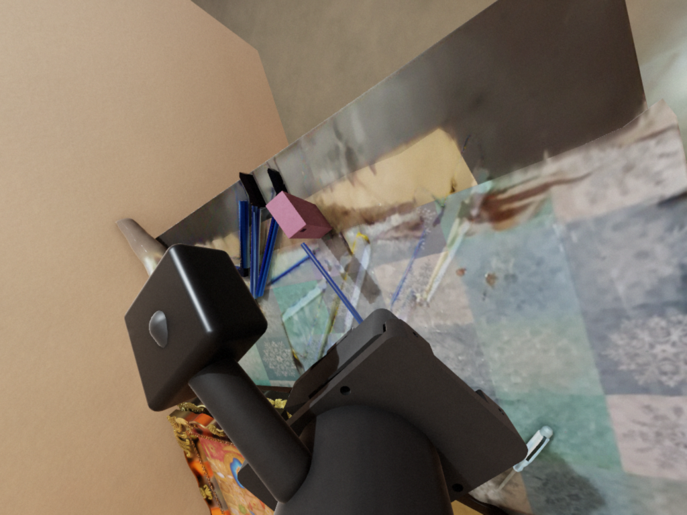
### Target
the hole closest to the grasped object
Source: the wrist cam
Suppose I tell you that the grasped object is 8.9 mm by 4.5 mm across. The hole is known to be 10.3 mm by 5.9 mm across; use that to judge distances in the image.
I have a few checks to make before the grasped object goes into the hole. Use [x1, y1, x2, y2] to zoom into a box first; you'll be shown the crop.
[250, 210, 350, 310]
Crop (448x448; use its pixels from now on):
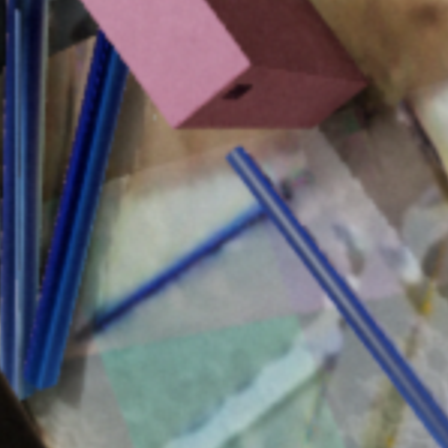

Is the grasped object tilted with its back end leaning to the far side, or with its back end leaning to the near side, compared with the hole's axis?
Near side

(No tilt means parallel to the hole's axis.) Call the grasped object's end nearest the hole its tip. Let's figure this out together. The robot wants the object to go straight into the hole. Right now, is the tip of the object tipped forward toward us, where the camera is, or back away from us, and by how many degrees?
Back away from us, 23 degrees.

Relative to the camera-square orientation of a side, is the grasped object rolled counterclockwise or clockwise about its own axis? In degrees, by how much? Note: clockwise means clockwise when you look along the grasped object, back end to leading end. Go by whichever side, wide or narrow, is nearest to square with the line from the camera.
Hard to tell from this view: somewhere between 11° clockwise and 25° counterclockwise. A closer look or another angle would help.

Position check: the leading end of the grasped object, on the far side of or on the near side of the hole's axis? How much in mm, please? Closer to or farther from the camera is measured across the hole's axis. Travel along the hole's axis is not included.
Can't tell exactly from this view: probably between 16.0 mm to the near side and 5.0 mm to the near side. I'd look again from closer, or from another side.

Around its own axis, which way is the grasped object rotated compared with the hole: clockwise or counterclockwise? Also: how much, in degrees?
Unclear from this view: probably between 43° clockwise and 7° clockwise. A closer look or another angle would help.

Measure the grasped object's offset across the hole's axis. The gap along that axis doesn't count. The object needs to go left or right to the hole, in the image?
Right

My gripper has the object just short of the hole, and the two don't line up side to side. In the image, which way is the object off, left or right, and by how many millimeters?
Left, 8.3 mm

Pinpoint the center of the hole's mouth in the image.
[237, 92]

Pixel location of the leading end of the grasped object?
[240, 158]

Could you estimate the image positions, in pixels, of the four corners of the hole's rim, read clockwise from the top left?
[219, 99], [237, 83], [254, 85], [236, 100]

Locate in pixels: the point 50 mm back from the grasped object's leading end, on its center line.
[360, 318]

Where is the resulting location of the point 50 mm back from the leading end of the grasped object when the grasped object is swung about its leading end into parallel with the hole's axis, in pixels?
[367, 336]
